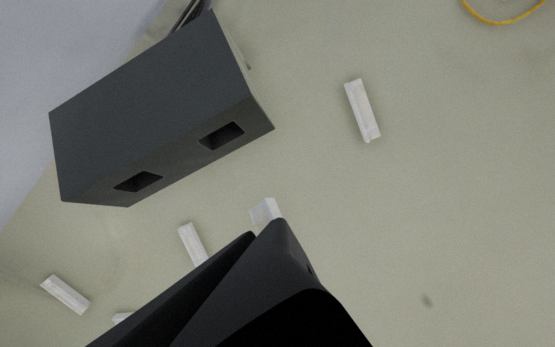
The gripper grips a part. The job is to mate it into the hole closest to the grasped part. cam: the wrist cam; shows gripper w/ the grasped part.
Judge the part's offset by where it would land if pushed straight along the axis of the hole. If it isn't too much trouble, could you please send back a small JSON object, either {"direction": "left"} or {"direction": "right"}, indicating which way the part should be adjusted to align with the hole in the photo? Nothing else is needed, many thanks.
{"direction": "left"}
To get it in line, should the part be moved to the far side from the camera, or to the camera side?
To the camera side, 3.9 mm.
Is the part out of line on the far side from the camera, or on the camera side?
On the far side from the camera, 3.9 mm.
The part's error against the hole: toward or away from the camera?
Away
